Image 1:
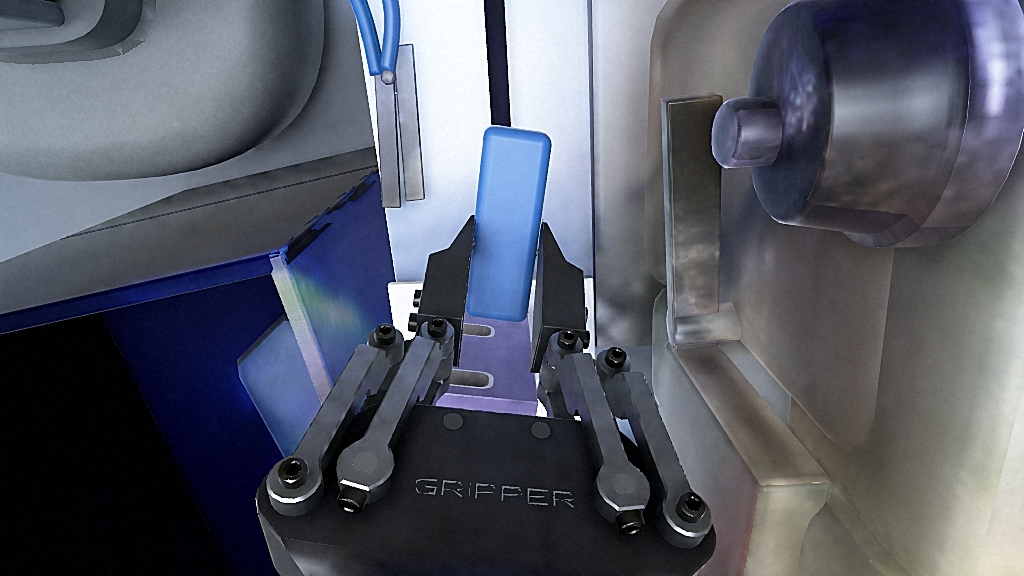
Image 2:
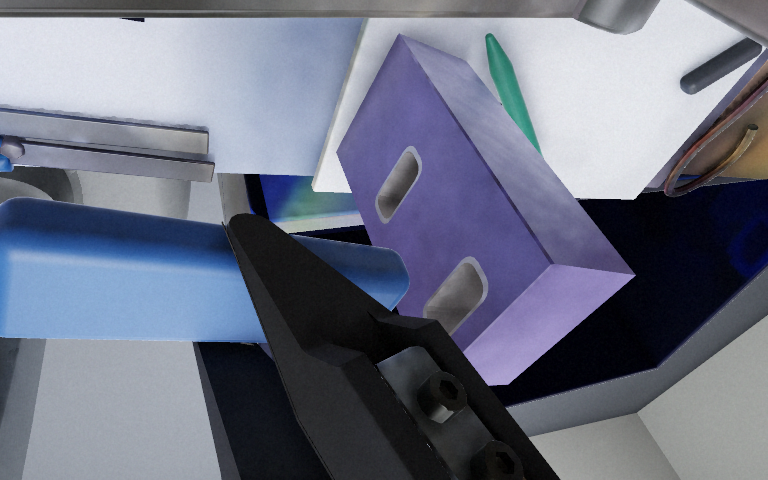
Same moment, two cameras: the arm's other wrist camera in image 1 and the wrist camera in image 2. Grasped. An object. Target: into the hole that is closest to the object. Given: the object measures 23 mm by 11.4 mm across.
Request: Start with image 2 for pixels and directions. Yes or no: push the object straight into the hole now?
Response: No. Shift the object 14.7 mm away from the camera. Then slide it straight in.

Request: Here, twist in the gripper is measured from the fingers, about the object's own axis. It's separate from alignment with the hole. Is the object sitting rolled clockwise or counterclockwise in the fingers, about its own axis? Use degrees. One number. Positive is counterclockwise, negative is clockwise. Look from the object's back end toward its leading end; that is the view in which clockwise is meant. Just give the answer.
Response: 1
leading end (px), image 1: (495, 317)
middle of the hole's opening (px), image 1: (459, 377)
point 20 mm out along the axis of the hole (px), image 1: (464, 332)
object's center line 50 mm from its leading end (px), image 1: (512, 182)
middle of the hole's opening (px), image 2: (453, 301)
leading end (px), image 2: (386, 298)
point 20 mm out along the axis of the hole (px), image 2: (392, 297)
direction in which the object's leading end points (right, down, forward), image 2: [0.83, 0.13, 0.54]
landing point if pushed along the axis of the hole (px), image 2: (492, 305)
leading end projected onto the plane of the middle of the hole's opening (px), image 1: (486, 392)
